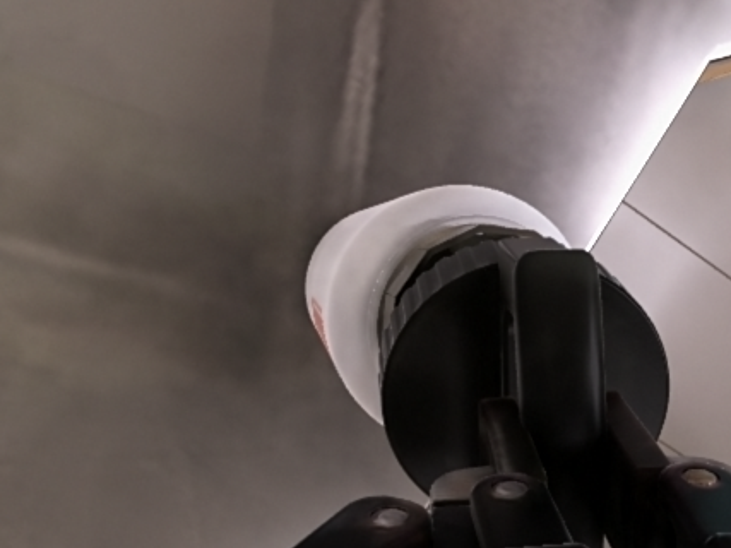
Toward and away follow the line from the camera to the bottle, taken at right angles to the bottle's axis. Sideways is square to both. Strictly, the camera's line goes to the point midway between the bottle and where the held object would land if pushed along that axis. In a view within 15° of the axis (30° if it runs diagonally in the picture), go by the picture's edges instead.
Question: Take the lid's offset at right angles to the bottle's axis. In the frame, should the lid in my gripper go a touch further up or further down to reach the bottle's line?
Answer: up
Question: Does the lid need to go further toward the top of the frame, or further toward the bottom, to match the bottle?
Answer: Further toward the top
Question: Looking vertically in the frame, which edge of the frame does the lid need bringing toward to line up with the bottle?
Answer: The top edge
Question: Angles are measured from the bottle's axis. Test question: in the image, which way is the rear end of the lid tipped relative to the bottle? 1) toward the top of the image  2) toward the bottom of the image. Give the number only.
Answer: 2
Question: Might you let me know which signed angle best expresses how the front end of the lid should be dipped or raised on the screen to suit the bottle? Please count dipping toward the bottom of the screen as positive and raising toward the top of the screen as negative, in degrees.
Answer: +13°
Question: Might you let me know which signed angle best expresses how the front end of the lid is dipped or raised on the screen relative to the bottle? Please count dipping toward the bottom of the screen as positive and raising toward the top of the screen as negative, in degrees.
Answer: -13°
